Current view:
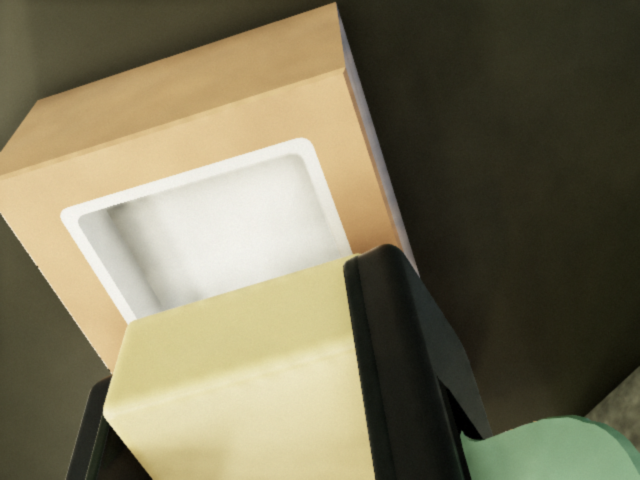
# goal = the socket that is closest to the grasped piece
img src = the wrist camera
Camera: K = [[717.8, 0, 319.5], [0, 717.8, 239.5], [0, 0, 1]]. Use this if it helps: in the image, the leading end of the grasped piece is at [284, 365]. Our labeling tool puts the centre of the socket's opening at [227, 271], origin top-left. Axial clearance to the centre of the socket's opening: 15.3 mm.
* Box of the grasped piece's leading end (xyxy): [124, 245, 428, 460]
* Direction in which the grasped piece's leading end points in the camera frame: [-0.03, -0.57, 0.82]
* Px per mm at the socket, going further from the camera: 5.4
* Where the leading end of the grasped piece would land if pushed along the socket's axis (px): [286, 292]
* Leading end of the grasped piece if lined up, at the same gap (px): [217, 342]

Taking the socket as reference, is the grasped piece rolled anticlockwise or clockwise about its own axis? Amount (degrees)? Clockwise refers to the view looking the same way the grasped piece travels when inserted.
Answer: Anticlockwise, 2°

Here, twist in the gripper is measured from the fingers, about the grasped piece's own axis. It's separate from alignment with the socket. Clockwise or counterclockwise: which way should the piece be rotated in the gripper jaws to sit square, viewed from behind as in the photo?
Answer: Counterclockwise

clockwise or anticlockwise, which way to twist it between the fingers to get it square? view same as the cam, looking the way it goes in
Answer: anticlockwise

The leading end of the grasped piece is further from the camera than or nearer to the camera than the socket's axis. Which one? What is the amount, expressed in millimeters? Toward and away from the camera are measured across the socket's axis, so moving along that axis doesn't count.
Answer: Further, 3.4 mm

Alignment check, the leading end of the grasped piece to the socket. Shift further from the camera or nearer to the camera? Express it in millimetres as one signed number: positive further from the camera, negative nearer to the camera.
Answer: -3.4
